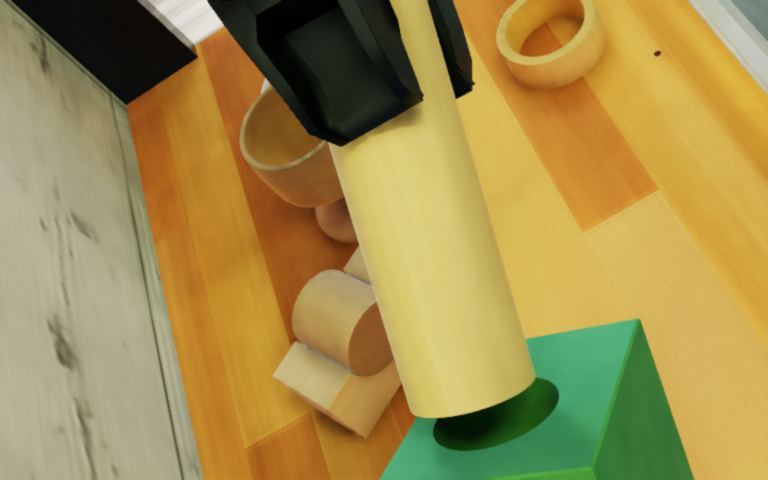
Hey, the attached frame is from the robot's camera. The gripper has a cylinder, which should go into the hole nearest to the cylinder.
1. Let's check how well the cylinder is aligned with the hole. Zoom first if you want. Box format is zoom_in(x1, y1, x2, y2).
zoom_in(180, 10, 650, 480)
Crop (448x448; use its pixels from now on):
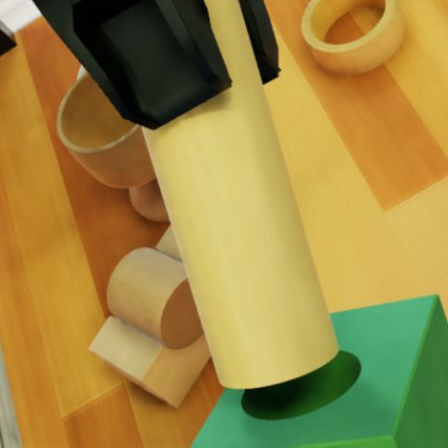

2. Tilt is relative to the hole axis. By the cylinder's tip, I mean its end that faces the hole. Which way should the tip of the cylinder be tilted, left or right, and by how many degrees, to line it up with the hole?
Right, 5 degrees

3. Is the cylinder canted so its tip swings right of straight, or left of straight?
Left

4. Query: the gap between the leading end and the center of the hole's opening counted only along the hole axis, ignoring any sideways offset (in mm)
7.1

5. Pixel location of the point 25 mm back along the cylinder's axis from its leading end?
(249, 264)

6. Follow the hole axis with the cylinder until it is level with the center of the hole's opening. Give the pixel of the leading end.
(289, 389)

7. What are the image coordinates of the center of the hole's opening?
(300, 383)

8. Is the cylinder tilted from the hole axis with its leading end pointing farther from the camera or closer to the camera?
Closer

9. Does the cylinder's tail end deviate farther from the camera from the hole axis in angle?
Yes

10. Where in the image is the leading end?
(278, 364)

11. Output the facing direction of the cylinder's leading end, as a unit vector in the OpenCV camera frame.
[0.29, 0.95, 0.12]
